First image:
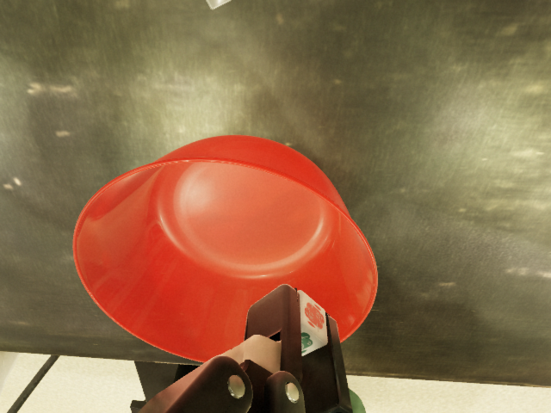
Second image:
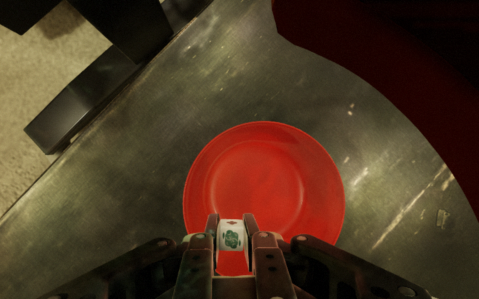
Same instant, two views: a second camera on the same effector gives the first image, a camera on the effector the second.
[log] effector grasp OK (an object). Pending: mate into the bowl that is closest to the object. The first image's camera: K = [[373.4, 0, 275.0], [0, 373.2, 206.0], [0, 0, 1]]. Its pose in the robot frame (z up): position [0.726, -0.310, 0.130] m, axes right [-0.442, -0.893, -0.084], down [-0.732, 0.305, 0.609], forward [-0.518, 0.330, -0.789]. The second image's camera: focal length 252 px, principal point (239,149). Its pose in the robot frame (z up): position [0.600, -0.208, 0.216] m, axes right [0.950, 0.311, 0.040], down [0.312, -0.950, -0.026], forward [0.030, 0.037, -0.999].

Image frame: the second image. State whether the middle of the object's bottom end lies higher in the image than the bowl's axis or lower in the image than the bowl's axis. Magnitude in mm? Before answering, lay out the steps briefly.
Leading end at (231,230), bowl at (264,203)
Gap along the axis ≈ 3.4 mm
Pushed straight in, it lands at (231,228)
Its miss has a component of 25.0 px toward the bottom of the picture
Scale that way ≈ 1.4 px/mm
Offset = 25.0 / 1.4 = 17.9 mm
=> lower, 17.9 mm
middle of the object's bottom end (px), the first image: (297,307)
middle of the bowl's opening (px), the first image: (223,288)
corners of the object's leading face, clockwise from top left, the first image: (269,305), (300,287), (326,309), (295,326)
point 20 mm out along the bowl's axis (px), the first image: (212,331)
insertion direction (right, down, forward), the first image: [0.08, -0.61, 0.79]
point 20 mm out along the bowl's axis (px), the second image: (269,209)
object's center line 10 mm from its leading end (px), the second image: (231,235)
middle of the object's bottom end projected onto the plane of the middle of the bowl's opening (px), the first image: (298,300)

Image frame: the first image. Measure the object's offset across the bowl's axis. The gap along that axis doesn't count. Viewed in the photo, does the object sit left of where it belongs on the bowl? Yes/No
No

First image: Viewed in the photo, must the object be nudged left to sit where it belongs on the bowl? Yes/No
Yes
